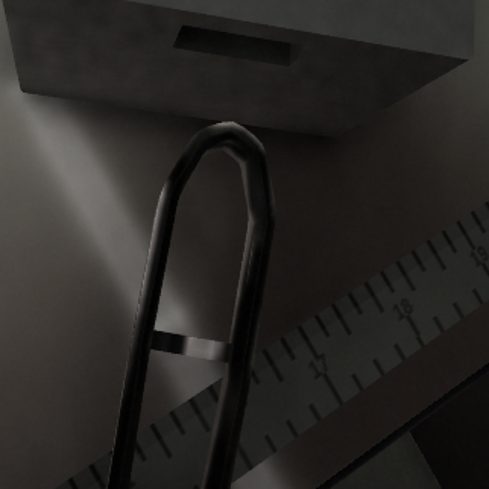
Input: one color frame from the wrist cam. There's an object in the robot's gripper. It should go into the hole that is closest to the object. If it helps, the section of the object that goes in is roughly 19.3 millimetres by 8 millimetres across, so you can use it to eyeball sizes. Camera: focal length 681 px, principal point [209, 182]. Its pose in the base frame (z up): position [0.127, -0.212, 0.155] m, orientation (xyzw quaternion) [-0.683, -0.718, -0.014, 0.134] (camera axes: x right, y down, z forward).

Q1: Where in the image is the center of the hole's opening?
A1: [239, 47]
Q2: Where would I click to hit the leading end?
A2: [230, 128]
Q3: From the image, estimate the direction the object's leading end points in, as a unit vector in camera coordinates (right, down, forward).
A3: [0.20, -0.96, 0.21]
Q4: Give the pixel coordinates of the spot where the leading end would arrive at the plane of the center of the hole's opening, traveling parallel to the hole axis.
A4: [236, 53]
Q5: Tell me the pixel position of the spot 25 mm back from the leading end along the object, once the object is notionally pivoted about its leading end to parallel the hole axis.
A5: [218, 274]
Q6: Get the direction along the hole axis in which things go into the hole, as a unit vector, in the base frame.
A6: [-1.00, 0.06, 0.00]
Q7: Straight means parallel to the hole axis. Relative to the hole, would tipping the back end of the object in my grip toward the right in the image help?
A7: Yes
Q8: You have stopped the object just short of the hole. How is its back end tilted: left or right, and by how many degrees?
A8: Left, 6.3°
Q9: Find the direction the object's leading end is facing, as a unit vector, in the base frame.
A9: [-0.99, 0.17, -0.01]
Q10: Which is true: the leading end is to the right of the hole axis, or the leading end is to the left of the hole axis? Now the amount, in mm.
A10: 0 mm
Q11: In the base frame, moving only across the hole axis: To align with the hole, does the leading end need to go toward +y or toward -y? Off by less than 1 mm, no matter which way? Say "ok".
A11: ok
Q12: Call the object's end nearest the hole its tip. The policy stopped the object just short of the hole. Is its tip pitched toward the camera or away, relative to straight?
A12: Its tip is pitched away from the camera.
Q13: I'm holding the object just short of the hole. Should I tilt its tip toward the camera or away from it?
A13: Toward the camera.
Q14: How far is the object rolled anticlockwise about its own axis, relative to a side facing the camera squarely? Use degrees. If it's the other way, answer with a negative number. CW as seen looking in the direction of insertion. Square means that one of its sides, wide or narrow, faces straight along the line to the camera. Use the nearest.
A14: -6.4
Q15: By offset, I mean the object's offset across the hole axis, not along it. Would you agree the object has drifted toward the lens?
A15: No
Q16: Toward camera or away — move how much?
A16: 3 mm toward the camera.
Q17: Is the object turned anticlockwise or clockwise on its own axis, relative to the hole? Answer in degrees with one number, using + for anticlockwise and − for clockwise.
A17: +4.3
